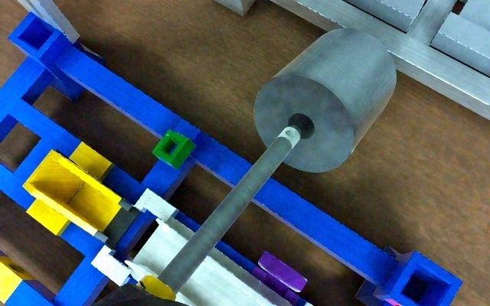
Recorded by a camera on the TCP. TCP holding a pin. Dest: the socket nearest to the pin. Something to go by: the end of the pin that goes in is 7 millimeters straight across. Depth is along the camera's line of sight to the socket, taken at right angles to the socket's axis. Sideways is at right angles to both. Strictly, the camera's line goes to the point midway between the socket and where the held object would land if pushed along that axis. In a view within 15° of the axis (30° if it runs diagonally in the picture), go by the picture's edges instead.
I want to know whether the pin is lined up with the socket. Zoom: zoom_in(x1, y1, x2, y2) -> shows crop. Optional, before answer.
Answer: zoom_in(260, 90, 360, 190)
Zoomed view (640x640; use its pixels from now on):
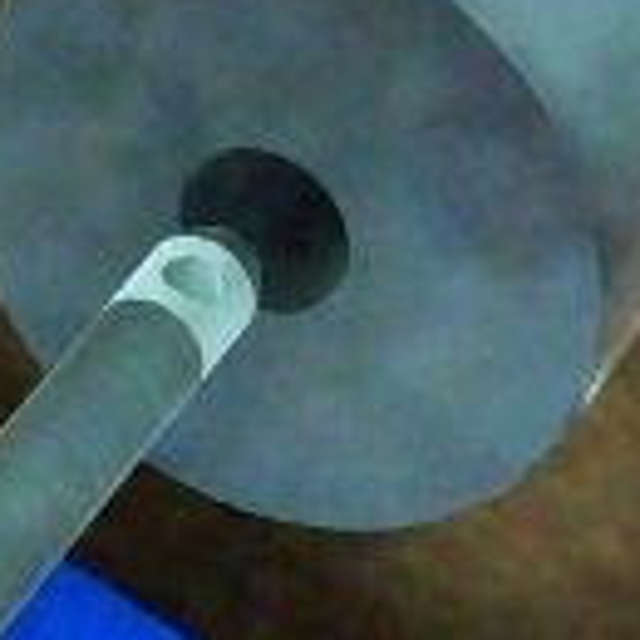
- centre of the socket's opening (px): (263,231)
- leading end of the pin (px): (225,257)
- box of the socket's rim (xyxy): [179, 148, 349, 313]
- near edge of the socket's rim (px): (314,176)
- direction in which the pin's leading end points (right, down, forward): [0.49, -0.54, 0.68]
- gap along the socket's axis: 4.1 mm
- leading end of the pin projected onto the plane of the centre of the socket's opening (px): (254,224)
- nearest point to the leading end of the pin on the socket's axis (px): (233,264)
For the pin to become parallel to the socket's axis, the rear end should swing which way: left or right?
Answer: left
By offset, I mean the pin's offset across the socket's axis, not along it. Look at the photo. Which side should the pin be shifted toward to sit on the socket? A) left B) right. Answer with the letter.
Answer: B
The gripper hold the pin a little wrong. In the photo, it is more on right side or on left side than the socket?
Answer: Left side
